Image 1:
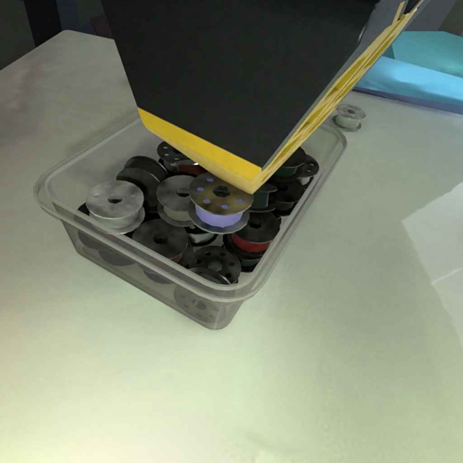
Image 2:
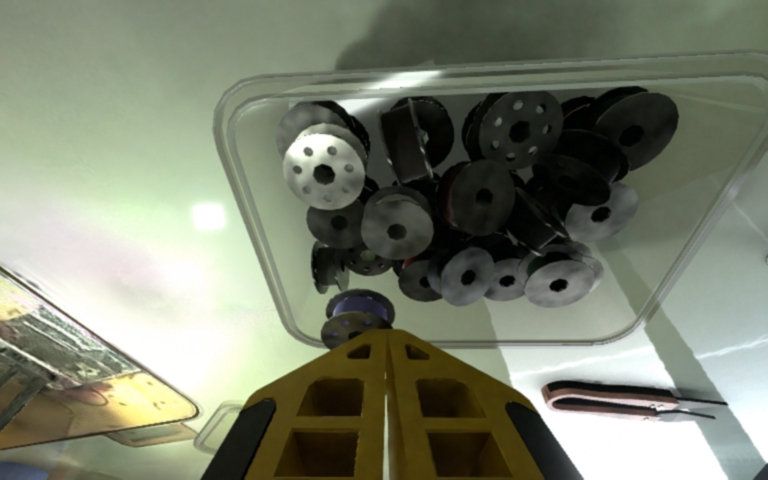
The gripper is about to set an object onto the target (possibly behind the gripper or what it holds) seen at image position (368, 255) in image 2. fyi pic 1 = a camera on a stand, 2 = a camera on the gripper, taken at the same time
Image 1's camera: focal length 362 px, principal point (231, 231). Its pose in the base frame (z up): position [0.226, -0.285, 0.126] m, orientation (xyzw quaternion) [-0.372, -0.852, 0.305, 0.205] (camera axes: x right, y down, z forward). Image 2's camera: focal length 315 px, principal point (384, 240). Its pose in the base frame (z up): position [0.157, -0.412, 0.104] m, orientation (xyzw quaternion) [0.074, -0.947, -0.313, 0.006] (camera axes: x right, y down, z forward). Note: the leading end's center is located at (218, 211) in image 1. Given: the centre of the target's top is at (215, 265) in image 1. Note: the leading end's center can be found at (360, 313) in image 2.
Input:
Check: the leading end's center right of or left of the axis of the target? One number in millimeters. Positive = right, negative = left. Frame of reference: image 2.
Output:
0
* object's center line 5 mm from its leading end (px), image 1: (220, 200)
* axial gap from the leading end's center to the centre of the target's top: 29 mm
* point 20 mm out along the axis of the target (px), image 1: (220, 231)
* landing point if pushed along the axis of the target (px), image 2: (367, 252)

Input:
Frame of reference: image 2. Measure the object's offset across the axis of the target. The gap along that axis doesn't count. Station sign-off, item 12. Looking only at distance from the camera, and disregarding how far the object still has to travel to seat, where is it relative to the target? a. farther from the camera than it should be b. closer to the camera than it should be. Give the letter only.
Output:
b

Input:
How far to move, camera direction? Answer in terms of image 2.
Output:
2 mm away from the camera.
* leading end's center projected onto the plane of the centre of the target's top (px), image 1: (211, 263)

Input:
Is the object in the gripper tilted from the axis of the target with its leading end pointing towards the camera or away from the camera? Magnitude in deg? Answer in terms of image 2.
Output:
0°
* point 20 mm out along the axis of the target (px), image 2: (363, 294)
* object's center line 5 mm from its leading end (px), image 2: (359, 326)

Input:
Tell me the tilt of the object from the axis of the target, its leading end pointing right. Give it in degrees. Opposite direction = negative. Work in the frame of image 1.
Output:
0
